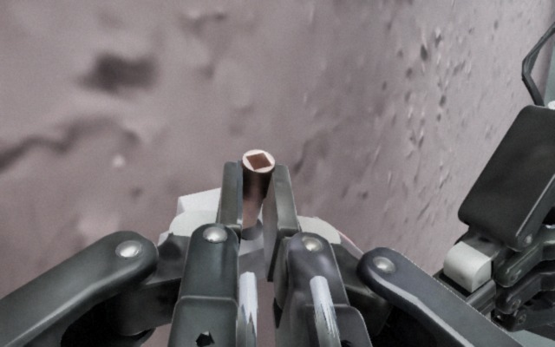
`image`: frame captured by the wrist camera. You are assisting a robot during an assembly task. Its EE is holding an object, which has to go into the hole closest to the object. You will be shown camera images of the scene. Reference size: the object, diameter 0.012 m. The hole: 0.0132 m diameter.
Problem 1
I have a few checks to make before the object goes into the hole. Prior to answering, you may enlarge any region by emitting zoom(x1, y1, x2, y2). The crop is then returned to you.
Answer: zoom(170, 170, 310, 310)
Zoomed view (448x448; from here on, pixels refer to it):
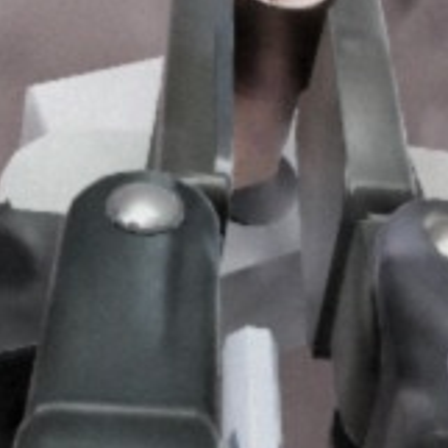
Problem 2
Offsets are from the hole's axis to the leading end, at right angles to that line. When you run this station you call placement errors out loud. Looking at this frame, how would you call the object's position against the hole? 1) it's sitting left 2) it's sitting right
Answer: 1
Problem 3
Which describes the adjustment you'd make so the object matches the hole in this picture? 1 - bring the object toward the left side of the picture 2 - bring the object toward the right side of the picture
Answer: 2
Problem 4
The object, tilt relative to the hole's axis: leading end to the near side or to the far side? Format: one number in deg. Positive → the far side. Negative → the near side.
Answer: -4
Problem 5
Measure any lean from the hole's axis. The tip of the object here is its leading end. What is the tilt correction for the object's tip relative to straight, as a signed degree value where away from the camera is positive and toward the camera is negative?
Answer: +4°
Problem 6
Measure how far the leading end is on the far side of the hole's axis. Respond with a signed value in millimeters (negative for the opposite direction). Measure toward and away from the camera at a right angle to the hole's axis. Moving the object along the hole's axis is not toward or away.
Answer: -3
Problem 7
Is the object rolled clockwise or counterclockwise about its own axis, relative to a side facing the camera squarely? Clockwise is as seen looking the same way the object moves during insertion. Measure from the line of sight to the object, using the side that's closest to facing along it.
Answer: Counterclockwise
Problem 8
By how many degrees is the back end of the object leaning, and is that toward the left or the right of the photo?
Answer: 6°, toward the left.
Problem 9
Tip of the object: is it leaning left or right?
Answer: Right.
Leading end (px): [244, 166]
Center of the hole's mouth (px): [249, 181]
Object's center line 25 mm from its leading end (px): [273, 28]
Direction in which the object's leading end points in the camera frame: [-0.19, 0.70, 0.69]
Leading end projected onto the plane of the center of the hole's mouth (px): [232, 195]
